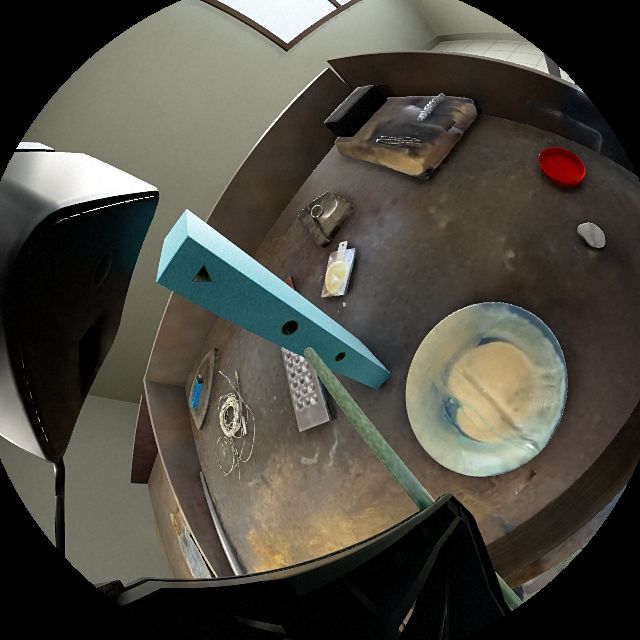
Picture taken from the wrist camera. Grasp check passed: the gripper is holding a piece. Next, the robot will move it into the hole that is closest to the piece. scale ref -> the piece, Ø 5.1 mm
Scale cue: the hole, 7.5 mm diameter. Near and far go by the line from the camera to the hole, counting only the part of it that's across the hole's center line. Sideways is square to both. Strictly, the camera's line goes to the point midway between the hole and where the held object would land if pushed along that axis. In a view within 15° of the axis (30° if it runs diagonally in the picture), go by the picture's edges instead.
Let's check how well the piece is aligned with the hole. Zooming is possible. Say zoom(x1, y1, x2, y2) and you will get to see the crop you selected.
zoom(270, 310, 390, 430)
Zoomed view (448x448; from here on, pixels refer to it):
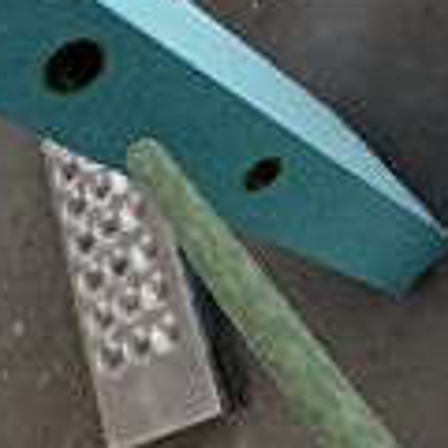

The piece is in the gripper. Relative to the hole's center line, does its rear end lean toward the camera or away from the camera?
away
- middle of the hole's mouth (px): [74, 67]
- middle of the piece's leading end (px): [137, 147]
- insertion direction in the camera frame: [-0.49, -0.57, 0.66]
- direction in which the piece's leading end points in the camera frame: [-0.51, -0.59, 0.63]
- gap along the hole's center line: 17.3 mm
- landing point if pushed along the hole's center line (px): [72, 54]
